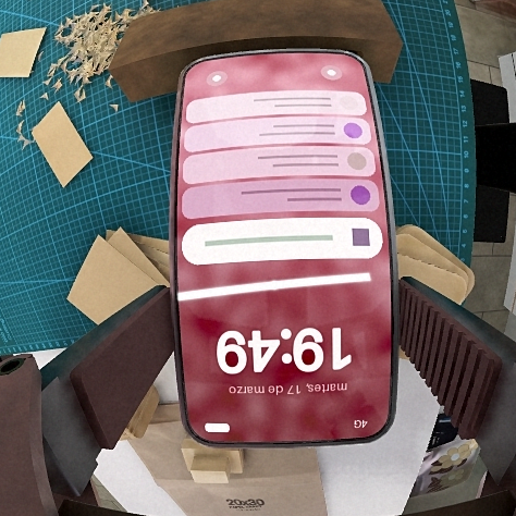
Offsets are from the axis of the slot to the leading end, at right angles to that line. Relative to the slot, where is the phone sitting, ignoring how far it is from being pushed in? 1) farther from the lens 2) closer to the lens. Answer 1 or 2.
2
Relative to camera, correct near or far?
Far
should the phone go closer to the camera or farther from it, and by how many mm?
farther from the camera, 8.9 mm
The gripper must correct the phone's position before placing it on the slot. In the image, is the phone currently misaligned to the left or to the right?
To the left
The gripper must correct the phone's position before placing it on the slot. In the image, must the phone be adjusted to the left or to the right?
To the right
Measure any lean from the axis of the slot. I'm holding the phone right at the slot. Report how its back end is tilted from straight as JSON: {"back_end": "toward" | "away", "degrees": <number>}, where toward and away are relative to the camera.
{"back_end": "away", "degrees": 8}
